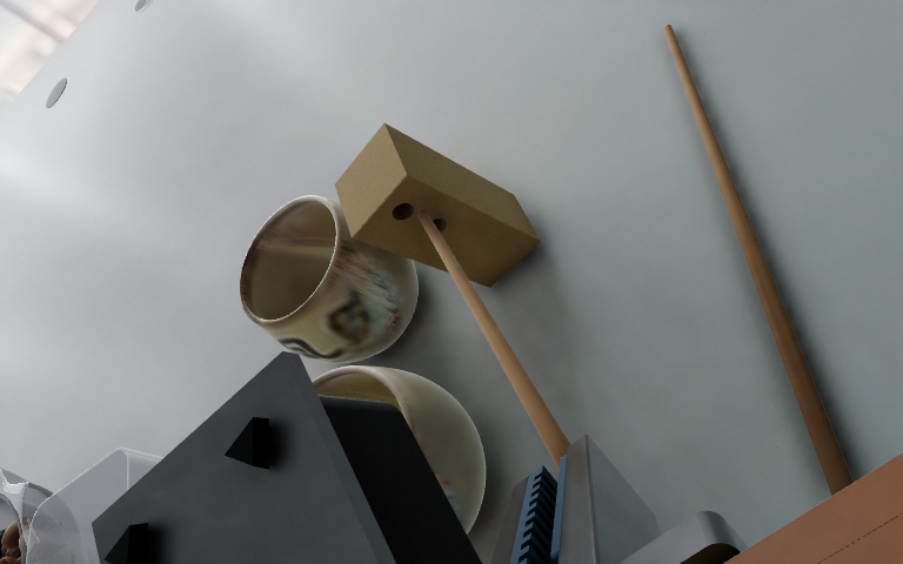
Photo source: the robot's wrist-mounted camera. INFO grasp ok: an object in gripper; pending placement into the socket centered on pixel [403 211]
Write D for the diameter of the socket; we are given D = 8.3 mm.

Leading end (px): x=420, y=211
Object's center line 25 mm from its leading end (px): x=445, y=252
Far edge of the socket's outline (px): x=406, y=218
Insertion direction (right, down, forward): [-0.32, -0.74, 0.59]
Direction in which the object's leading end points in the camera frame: [-0.37, -0.65, 0.67]
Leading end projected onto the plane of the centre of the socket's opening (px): x=419, y=207

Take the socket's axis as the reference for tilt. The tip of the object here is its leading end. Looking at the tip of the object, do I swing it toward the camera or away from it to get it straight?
Toward

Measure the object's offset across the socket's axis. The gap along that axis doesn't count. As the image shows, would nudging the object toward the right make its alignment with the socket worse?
Yes

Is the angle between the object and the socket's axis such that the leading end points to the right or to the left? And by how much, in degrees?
4 deg left

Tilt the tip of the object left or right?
Right
